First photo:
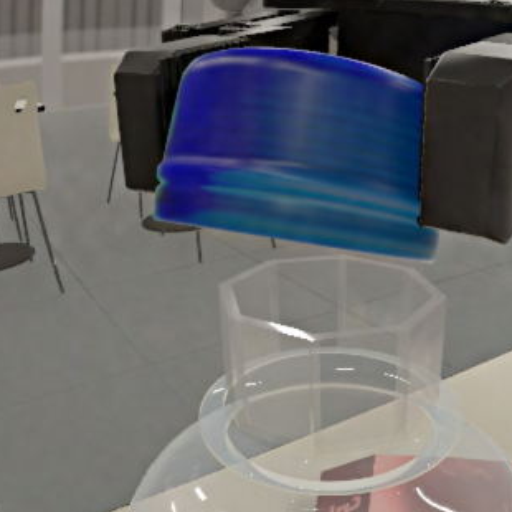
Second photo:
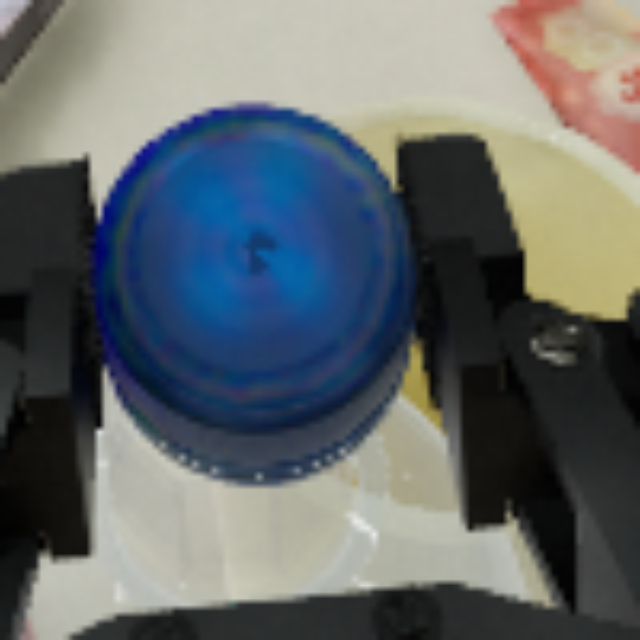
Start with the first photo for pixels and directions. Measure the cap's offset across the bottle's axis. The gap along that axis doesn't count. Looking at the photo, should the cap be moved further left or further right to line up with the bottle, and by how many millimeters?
Further right, 4.1 mm
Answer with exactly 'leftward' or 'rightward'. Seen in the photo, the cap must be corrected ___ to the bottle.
rightward
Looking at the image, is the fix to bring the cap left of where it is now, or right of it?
The fix is to bring it right.
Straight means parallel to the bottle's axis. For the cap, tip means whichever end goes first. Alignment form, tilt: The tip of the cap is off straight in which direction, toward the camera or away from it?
The tip is off straight by 17° toward the camera.
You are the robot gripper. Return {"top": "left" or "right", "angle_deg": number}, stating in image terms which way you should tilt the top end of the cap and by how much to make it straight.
{"top": "left", "angle_deg": 9}
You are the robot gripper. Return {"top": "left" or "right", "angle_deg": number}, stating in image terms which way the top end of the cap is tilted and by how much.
{"top": "right", "angle_deg": 9}
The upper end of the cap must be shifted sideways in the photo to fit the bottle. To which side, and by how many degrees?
Left, 9°
